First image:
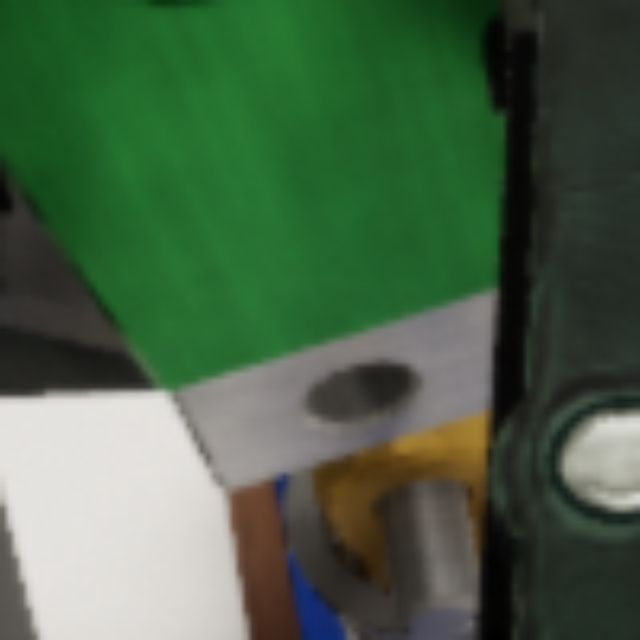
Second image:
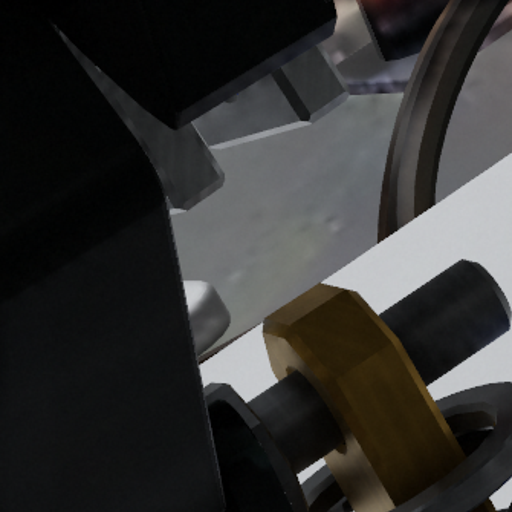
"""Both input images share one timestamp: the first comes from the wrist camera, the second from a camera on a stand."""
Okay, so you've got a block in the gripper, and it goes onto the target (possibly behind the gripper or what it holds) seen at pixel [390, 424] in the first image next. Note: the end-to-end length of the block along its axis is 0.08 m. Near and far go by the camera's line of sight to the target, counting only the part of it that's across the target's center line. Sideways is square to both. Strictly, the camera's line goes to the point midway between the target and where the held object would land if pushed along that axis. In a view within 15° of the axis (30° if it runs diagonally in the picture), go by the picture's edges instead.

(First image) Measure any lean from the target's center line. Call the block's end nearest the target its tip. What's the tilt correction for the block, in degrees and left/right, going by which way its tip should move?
5° right
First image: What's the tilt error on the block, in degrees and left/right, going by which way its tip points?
5° left
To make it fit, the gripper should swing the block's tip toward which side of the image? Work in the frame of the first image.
Right
